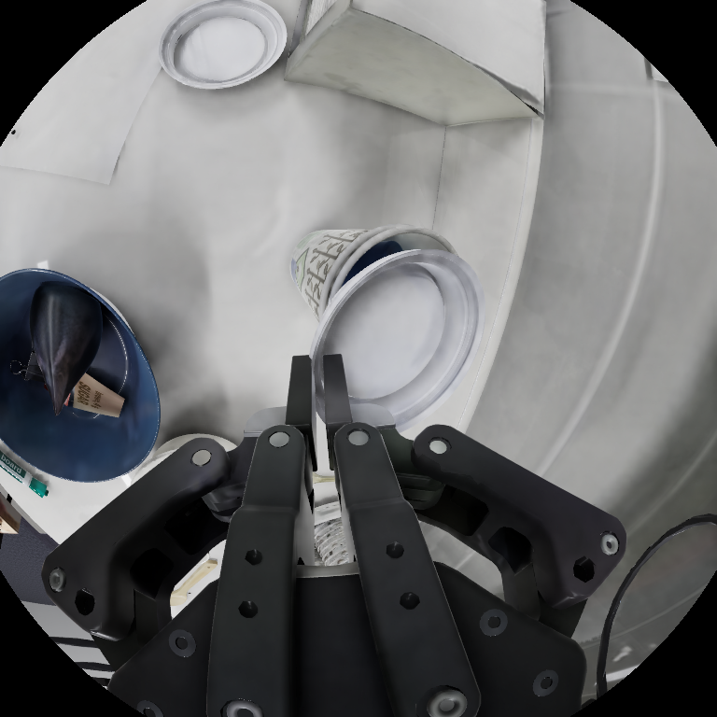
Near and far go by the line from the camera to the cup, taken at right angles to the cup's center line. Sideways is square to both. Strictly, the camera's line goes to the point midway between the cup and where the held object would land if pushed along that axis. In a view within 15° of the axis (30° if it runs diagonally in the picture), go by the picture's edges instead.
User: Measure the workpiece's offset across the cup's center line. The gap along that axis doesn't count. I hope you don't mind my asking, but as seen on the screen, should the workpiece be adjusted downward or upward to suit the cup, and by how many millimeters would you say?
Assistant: Upward, 15.7 mm
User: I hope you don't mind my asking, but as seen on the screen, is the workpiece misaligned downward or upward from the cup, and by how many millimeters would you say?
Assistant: Downward, 15.7 mm
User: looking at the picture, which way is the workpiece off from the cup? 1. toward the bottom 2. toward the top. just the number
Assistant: 1
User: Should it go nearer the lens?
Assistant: No
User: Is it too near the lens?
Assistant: Yes
